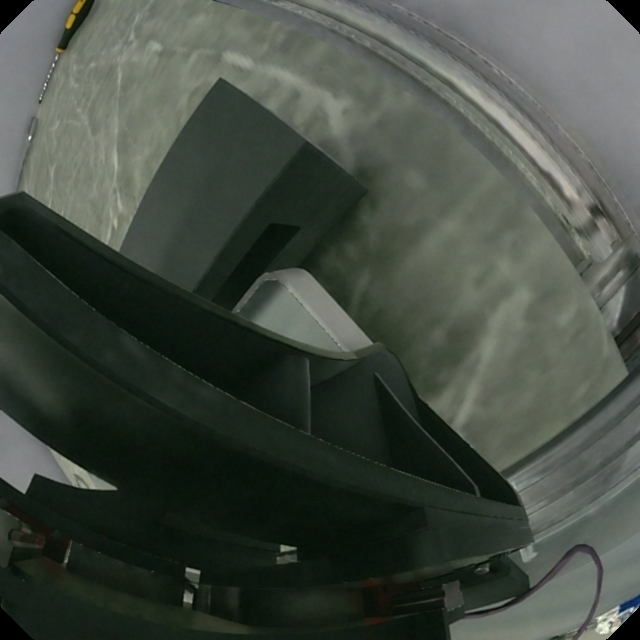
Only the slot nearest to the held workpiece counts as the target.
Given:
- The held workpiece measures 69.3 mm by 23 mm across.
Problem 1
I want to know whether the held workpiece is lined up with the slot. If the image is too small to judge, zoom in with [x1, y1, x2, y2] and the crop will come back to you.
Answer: [90, 150, 330, 390]
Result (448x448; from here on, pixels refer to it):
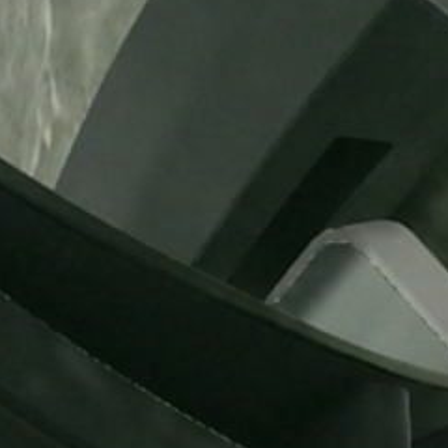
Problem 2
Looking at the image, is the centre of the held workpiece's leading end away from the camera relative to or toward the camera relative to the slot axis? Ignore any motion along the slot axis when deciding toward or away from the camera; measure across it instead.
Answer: Away
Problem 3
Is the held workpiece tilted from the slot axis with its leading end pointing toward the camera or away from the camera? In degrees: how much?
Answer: Away, 1°
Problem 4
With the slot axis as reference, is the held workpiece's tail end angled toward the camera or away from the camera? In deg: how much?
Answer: Toward, 1°
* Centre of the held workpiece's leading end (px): [278, 307]
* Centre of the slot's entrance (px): [264, 269]
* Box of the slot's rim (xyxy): [157, 136, 397, 384]
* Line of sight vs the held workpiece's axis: 76°
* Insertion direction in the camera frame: [-0.67, -0.74, 0.05]
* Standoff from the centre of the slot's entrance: 3.2 mm
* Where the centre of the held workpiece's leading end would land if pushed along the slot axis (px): [269, 298]
